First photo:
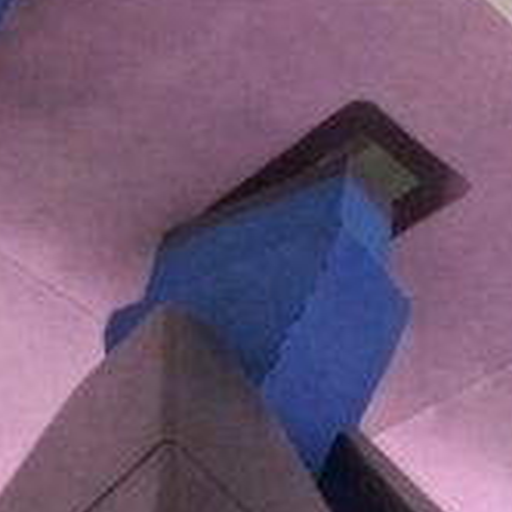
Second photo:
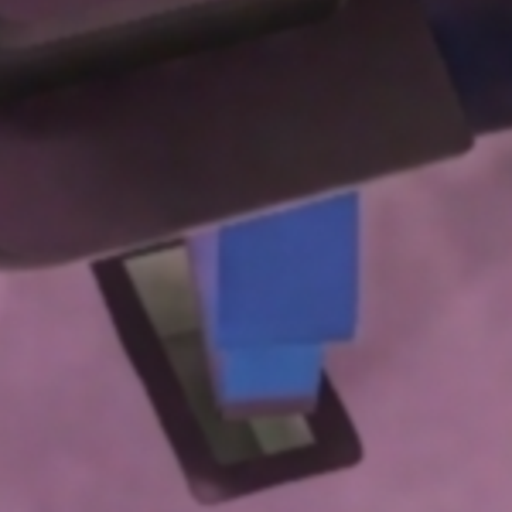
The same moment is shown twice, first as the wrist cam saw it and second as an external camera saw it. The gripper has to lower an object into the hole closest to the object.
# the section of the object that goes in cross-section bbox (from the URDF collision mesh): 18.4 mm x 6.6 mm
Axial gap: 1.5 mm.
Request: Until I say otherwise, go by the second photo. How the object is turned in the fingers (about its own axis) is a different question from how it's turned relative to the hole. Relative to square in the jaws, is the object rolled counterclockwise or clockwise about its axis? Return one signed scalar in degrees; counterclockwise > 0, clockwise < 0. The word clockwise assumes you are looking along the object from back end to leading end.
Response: -13.3
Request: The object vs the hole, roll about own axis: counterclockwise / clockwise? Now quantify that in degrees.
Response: 12.2° clockwise
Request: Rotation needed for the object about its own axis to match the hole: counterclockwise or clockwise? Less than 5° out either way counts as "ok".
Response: Counterclockwise
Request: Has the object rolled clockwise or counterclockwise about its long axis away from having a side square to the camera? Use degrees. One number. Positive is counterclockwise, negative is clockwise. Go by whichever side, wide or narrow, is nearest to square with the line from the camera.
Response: +15.4
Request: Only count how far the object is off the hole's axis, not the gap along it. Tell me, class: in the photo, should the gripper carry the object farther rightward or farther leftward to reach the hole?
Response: It should carry it farther leftward.
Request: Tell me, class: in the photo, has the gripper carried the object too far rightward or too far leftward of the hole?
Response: It has carried it too far rightward.
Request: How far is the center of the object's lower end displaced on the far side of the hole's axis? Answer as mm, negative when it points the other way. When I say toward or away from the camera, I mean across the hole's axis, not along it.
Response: +2.2
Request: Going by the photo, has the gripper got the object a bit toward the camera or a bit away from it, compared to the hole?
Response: A bit away from the camera, 2.2 mm.
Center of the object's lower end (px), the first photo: (276, 220)
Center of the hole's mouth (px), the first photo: (310, 216)
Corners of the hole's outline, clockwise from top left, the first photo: (198, 245), (362, 130), (428, 186), (264, 292)
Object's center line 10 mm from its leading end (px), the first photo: (256, 311)
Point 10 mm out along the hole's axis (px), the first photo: (293, 306)
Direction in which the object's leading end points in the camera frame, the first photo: [0.06, -0.68, 0.73]
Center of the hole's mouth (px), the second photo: (218, 346)
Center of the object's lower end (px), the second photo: (245, 310)
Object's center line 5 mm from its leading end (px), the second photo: (251, 264)
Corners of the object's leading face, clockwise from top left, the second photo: (178, 210), (270, 204), (314, 413), (219, 420)
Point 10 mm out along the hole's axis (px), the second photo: (231, 253)
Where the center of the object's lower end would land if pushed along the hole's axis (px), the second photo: (243, 324)
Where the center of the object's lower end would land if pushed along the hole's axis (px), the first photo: (278, 207)
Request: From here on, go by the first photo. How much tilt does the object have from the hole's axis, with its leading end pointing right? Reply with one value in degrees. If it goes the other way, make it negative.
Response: -0.3
